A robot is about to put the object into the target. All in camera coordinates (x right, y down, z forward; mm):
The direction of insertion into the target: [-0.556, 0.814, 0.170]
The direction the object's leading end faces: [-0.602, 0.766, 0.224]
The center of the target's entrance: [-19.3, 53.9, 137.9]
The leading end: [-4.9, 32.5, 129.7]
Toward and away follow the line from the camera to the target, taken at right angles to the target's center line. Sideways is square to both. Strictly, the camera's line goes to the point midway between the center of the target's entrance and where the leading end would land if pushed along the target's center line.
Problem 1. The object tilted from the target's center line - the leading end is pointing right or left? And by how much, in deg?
4 deg left
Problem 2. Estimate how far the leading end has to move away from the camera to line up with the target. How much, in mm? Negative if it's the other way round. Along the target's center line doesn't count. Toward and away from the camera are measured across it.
+3.7
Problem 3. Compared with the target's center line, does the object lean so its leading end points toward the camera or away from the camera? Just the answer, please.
away
